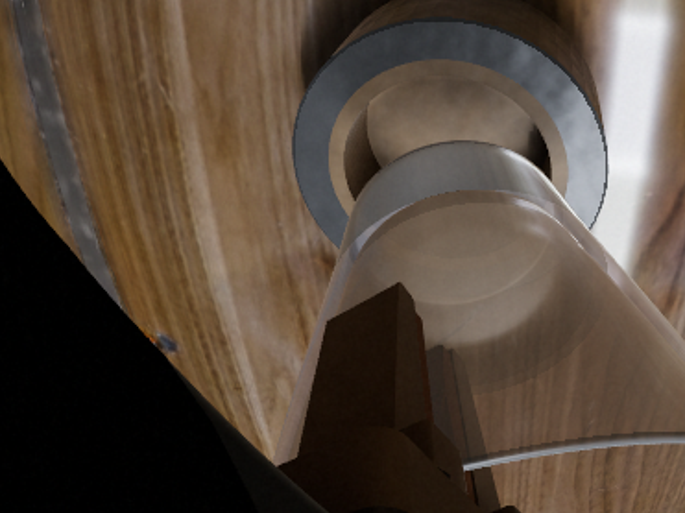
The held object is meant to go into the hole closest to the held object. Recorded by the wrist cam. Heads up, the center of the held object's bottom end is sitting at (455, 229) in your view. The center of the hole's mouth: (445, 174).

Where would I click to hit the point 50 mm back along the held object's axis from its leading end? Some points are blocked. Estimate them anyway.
(481, 362)
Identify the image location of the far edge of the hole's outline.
(426, 254)
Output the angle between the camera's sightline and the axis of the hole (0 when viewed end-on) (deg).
31 deg
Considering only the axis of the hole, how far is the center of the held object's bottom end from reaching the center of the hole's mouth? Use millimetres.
40.0 mm
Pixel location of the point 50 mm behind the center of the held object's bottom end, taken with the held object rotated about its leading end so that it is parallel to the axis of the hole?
(426, 356)
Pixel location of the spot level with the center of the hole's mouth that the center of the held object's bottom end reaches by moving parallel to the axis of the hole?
(470, 161)
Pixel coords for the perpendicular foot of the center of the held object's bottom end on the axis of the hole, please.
(426, 243)
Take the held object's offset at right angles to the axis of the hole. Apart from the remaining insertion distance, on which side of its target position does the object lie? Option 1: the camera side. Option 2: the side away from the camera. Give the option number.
1
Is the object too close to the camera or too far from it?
Too close
